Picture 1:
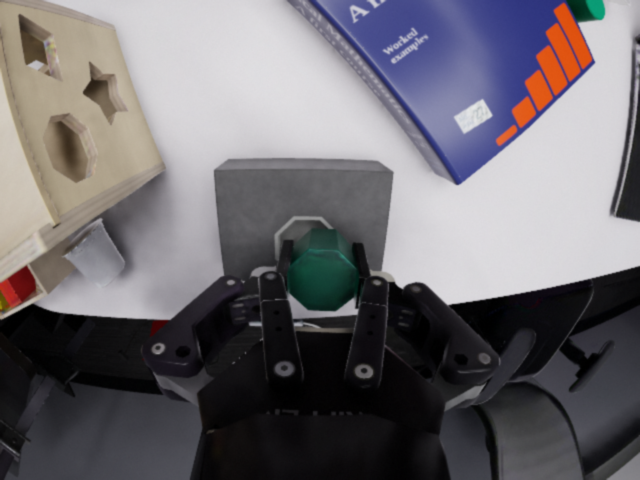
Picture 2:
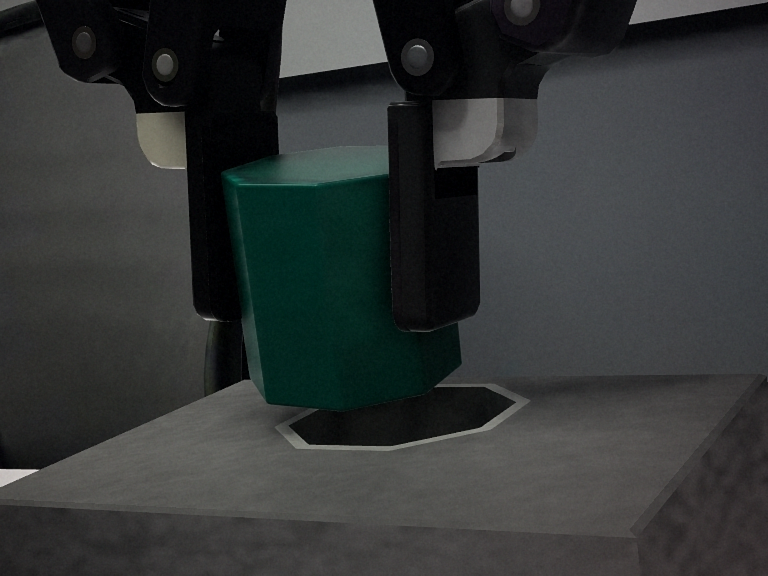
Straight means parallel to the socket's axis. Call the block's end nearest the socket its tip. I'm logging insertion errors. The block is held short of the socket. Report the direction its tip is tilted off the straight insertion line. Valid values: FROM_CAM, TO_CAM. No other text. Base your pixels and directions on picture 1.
FROM_CAM
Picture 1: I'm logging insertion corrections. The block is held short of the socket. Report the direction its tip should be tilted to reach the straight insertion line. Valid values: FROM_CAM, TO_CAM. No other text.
TO_CAM
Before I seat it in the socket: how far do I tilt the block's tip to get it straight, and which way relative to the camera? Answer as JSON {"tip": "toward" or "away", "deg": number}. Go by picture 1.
{"tip": "toward", "deg": 6.4}
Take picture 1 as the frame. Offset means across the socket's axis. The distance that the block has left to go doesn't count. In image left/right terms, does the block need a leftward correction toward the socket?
Yes
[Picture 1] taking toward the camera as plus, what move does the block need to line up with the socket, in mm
+3.9 mm
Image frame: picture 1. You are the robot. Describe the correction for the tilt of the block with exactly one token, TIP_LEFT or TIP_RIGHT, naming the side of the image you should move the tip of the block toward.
TIP_LEFT
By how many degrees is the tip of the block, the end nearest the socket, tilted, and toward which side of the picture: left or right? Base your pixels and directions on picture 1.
4.1° to the right
